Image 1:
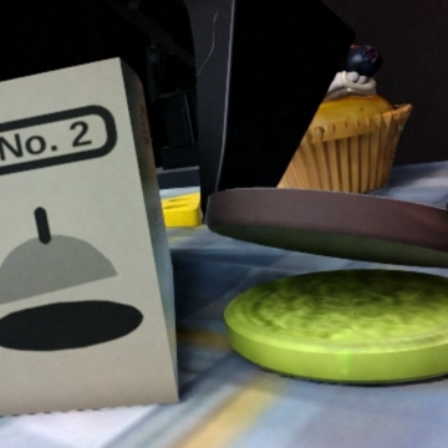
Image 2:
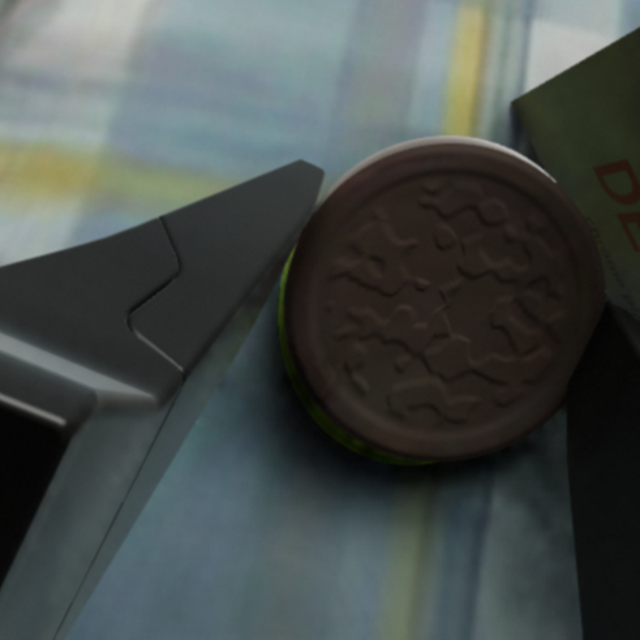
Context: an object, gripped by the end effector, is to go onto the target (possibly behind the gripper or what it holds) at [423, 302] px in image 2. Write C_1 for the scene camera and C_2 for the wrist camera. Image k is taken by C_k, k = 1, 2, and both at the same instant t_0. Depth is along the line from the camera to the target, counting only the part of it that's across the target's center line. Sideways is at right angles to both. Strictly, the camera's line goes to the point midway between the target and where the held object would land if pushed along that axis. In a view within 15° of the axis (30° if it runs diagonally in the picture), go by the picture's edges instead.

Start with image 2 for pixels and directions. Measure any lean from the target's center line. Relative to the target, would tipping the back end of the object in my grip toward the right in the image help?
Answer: Yes
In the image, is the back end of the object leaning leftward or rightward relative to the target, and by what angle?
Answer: Leftward, 9.0°
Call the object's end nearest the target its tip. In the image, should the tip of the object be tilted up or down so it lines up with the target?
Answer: down
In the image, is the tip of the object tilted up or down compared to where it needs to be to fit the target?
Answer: up
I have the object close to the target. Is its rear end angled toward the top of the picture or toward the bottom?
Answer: Bottom
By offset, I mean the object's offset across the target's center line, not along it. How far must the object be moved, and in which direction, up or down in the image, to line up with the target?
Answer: 2.9 mm down
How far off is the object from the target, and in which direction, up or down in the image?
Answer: 2.9 mm up
